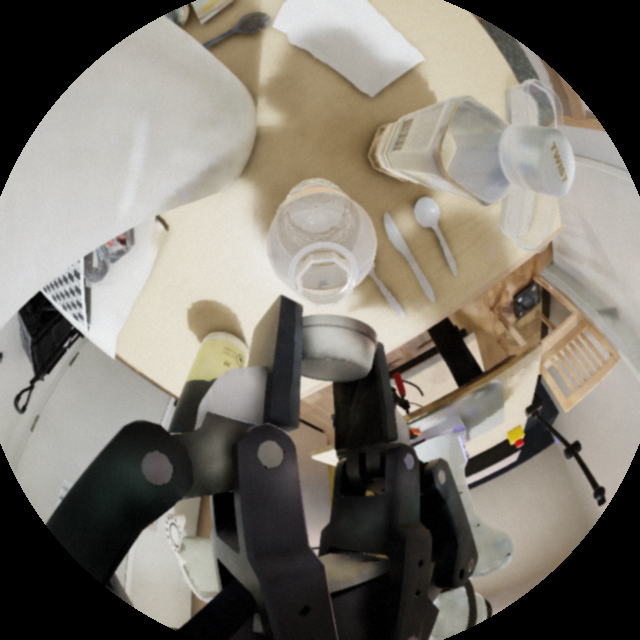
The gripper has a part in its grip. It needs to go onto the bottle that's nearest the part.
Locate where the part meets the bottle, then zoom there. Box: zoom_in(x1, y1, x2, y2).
zoom_in(220, 250, 400, 430)
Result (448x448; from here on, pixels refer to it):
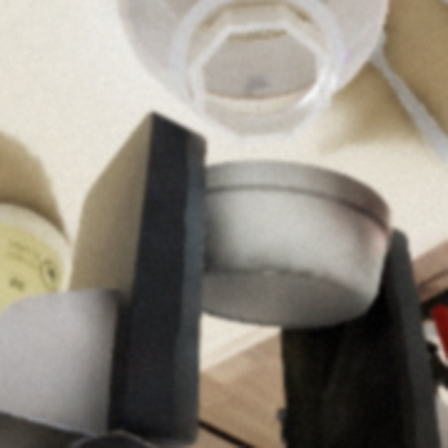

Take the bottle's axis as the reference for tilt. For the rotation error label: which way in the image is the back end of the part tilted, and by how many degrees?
Left, 11°

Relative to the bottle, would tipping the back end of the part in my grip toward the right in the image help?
Yes

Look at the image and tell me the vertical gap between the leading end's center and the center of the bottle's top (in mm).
28.6 mm

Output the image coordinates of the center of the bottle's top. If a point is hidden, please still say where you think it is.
(261, 86)

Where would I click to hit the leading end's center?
(275, 218)

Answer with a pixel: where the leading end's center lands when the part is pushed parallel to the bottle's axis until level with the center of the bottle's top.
(262, 105)

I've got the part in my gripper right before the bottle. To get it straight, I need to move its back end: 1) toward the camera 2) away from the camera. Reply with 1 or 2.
1

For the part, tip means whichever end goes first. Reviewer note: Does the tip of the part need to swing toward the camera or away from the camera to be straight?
The tip needs to swing 22° away from the camera.

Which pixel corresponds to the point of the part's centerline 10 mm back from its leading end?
(267, 290)

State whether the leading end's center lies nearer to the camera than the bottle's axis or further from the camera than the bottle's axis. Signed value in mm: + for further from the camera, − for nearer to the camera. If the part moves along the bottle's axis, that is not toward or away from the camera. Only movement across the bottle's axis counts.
+3.7

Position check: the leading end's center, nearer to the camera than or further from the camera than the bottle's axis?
further

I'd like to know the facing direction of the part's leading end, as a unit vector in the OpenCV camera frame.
[0.11, -0.86, 0.49]

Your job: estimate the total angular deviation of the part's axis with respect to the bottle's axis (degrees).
25 degrees
